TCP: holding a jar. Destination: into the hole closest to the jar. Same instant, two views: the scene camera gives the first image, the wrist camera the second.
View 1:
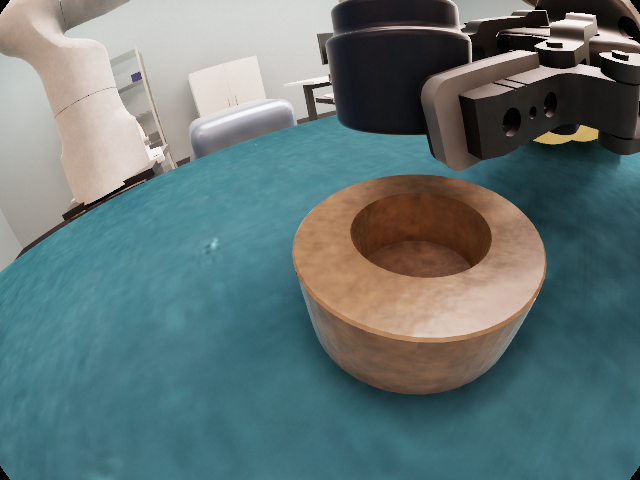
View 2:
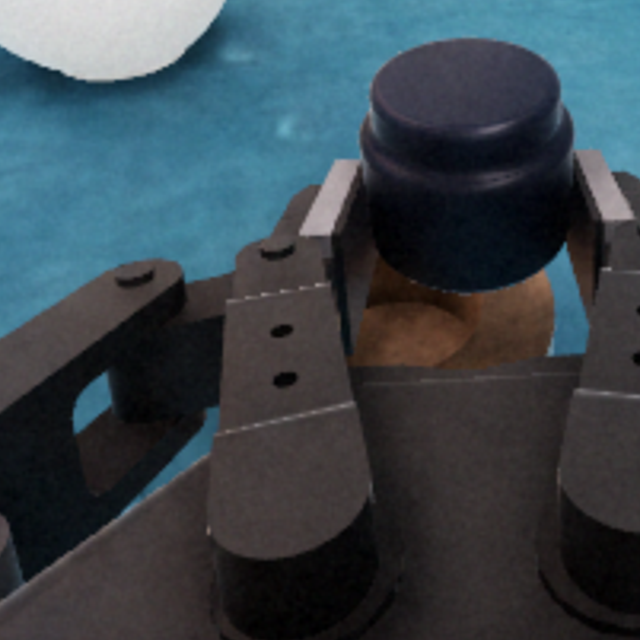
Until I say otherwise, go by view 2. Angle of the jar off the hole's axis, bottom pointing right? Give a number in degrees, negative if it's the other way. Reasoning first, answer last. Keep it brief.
Bottom at [471, 225]
30 mm back along its center line: [466, 100]
If it were straight, that would be at [470, 99]
The difference has a component of 4.3 px left
At about 5.44 px/mm, that's 4.3 / 5.44 = 0.8 mm
Its back end leans asin(0.8 / 30) = 2° that way, so its bottom points right
Answer: 2
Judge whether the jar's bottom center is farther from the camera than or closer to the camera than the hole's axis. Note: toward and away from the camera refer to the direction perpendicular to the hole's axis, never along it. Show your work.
View 2: bottom at [471, 225], hole at [391, 303]
View 1: bottom at [404, 118], hole at [421, 226]
Let g be the gap along the axis, d the offset away from view 2's camera, and s the offset to the right in view 2
s ≈ 17.7 mm
In view 2 it looks 13.3 mm out along the axis: 0.7 g + 0.71 d - 0.05 s = 13.3
In view 1 it looks 31.8 mm out along the axis: 0.83 g - 0.33 d + 0.45 s = 31.8
Solving: g = 26.3 mm, d = -6.0 mm
Answer: closer
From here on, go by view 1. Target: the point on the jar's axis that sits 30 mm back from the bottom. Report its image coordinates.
[395, 19]
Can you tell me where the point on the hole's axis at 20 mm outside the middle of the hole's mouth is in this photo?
[423, 158]
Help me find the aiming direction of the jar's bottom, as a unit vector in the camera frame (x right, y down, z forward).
[0.15, 0.78, 0.60]
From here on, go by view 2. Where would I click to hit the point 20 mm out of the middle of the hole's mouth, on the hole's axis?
[386, 235]
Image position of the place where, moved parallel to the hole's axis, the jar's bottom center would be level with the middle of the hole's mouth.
[471, 317]
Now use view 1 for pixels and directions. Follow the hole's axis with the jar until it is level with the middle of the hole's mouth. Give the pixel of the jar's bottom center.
[406, 195]
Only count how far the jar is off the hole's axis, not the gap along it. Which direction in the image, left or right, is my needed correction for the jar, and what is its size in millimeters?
Right, 4.9 mm
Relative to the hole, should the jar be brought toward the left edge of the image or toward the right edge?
It should be brought toward the right edge.
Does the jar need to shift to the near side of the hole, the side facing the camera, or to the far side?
near
